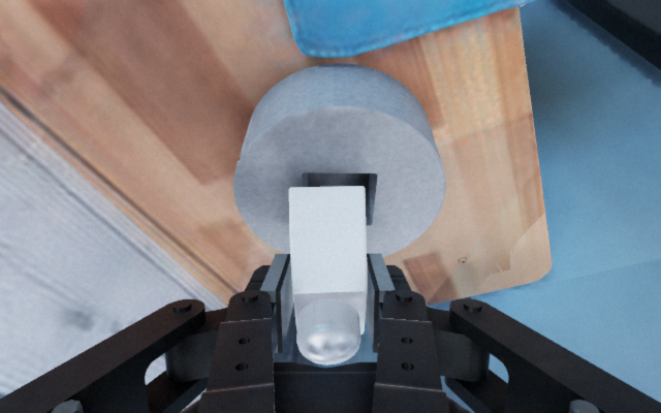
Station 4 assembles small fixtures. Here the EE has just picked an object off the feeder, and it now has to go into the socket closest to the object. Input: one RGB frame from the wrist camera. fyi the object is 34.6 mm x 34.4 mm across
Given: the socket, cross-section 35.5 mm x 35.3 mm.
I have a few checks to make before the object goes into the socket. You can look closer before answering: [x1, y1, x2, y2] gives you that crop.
[160, 123, 450, 413]
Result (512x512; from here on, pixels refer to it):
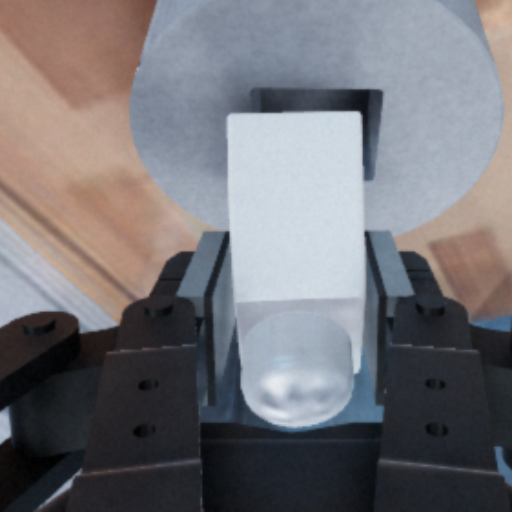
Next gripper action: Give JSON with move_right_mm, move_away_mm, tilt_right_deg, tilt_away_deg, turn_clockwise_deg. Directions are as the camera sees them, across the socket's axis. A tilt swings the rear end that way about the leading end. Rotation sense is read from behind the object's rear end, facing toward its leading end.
{"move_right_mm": 5.4, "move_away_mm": -0.2, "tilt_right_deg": -1, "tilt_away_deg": 5, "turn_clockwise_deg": 2}
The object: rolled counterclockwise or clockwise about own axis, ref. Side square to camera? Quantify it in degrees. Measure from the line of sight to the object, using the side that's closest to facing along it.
counterclockwise, 2°
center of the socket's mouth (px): [315, 137]
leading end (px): [296, 162]
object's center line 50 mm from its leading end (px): [295, 312]
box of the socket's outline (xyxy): [250, 87, 384, 181]
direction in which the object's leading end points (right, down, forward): [0.00, -0.63, 0.78]
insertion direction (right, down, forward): [0.01, -0.69, 0.72]
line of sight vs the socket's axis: 43°
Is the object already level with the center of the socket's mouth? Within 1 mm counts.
no
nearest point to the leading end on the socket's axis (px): [316, 161]
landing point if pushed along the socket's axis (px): [296, 138]
